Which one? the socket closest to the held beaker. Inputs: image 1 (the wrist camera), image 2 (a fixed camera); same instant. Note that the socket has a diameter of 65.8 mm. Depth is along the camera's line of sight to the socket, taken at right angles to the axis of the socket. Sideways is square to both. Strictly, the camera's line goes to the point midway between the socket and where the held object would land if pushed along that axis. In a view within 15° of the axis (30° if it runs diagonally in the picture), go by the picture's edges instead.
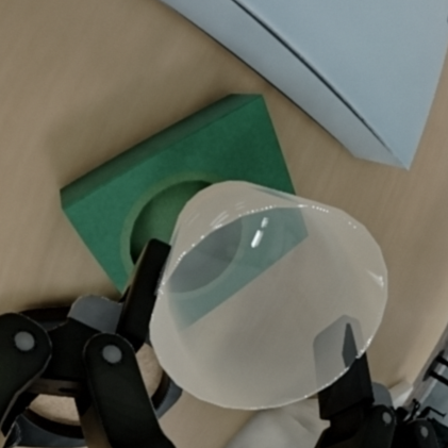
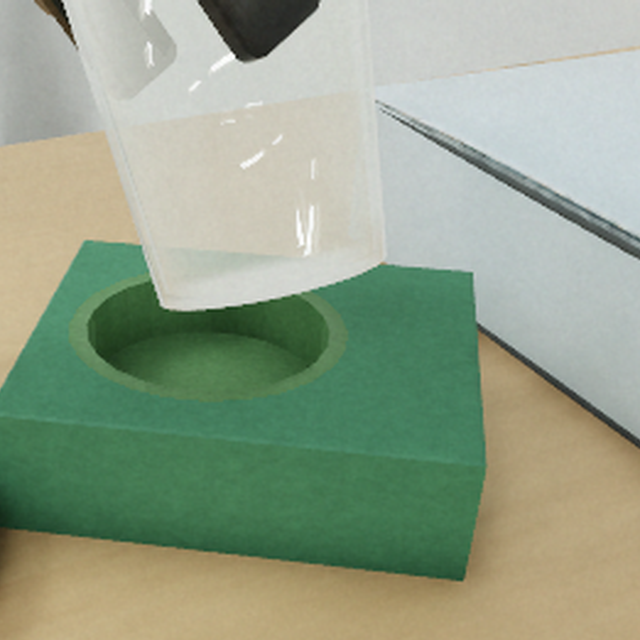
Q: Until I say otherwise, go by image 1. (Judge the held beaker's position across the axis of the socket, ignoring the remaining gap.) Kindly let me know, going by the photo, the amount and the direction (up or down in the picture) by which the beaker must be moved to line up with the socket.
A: Down, 14.9 mm

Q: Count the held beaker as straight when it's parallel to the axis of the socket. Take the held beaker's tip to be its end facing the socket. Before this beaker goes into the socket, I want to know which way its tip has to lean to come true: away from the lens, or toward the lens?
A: Toward the lens

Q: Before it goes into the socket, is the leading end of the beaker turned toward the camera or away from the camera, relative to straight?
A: away

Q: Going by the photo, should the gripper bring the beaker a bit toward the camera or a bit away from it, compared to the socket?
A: A bit toward the camera, 8.1 mm.

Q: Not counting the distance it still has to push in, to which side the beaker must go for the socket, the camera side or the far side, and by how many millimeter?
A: To the camera side, 8.1 mm.
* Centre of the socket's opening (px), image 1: (189, 240)
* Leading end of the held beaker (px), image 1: (233, 238)
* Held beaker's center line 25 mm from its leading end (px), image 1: (242, 256)
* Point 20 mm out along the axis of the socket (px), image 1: (206, 255)
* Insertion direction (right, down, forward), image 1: [-0.51, -0.19, 0.84]
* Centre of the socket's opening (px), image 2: (208, 328)
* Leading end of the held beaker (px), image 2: (271, 278)
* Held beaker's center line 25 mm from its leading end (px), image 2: (252, 181)
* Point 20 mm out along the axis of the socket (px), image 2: (210, 260)
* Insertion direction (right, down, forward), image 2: [-0.01, 0.81, 0.59]
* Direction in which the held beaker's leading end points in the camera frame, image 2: [0.22, 0.93, 0.31]
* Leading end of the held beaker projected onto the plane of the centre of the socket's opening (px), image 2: (267, 338)
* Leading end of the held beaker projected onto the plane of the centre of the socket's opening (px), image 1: (216, 227)

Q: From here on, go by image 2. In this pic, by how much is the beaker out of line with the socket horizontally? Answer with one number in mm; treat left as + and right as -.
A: -16.3 mm

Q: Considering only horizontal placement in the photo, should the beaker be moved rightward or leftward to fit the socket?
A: It should be moved leftward.

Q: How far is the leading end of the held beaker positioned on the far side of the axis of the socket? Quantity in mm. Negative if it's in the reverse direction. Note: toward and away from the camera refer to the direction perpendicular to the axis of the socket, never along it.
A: -4.5

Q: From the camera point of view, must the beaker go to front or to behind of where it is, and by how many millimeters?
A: To behind, 4.5 mm
